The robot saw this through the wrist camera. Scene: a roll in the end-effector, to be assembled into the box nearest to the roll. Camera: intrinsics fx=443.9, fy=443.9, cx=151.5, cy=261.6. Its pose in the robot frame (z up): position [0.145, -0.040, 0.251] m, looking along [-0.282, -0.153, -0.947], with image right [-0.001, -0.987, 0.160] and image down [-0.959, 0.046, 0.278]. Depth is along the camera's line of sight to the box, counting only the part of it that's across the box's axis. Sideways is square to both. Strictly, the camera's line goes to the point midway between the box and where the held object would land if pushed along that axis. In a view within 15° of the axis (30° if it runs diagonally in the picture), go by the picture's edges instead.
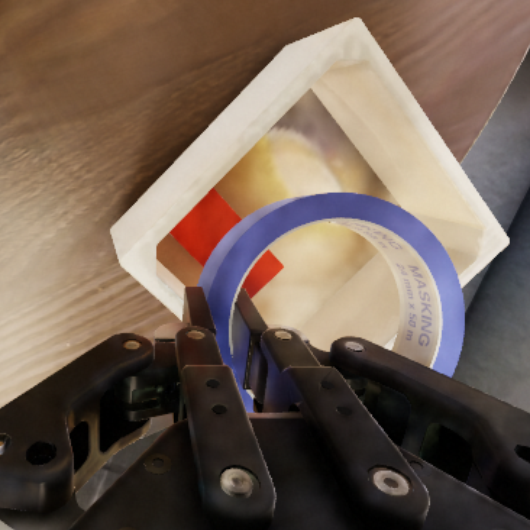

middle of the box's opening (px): (328, 251)
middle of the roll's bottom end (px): (310, 315)
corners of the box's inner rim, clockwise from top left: (355, 40), (495, 242), (308, 416), (138, 262)
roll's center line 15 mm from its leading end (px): (327, 323)
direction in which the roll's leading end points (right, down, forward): [-0.08, -0.09, 0.99]
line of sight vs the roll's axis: 27°
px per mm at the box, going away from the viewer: 2.0
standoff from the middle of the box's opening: 16.0 mm
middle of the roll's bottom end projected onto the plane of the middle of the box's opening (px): (292, 301)
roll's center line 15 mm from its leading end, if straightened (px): (329, 330)
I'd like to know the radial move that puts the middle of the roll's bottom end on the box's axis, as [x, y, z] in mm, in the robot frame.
[22.1, -14.9, 0.0]
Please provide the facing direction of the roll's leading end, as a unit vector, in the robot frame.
[-0.19, -0.08, -0.98]
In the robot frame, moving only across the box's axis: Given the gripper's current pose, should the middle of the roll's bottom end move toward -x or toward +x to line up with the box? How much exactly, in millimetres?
22.1 mm +x
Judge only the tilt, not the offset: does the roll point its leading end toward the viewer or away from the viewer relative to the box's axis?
away
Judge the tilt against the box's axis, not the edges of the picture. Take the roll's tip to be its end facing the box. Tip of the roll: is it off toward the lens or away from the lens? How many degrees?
Away from the lens, 10°
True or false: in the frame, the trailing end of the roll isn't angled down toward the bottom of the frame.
True
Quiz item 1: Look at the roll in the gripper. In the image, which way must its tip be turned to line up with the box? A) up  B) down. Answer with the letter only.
A
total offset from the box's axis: 26.7 mm
